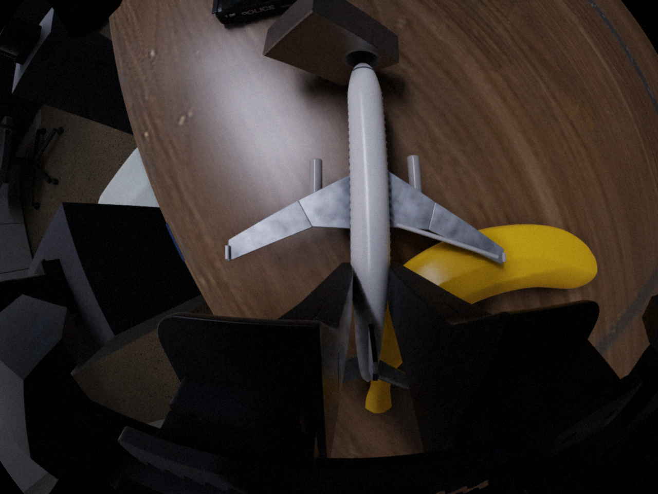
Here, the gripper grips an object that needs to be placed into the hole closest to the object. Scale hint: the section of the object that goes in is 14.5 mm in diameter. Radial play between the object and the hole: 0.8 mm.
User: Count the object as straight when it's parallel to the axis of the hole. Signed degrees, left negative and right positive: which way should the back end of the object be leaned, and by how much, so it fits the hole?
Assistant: -5°
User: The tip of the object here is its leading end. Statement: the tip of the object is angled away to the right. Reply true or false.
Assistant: false
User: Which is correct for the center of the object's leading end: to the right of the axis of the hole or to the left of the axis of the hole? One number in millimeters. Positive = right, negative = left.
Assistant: 0.2
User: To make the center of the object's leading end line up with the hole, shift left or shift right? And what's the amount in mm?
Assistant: 0.2 mm left
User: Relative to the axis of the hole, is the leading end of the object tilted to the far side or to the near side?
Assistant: Far side
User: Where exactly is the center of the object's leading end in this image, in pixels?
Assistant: [362, 64]
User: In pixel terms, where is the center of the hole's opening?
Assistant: [362, 60]
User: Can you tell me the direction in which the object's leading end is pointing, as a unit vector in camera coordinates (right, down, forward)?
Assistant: [-0.01, -1.00, 0.02]
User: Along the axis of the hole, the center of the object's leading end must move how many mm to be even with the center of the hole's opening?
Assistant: 2.6 mm
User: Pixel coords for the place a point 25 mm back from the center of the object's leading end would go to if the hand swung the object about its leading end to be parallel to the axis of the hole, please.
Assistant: [360, 108]
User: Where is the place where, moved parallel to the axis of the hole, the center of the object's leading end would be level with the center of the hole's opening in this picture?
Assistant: [362, 60]
